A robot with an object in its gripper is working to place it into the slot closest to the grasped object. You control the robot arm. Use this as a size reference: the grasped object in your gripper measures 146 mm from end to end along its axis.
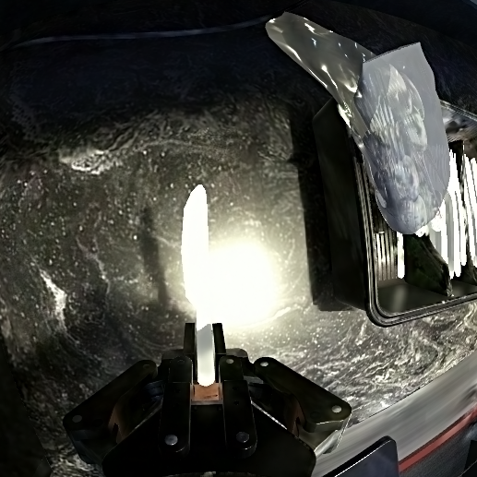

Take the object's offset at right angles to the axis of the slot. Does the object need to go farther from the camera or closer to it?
Closer to the camera, by 6.7 mm.
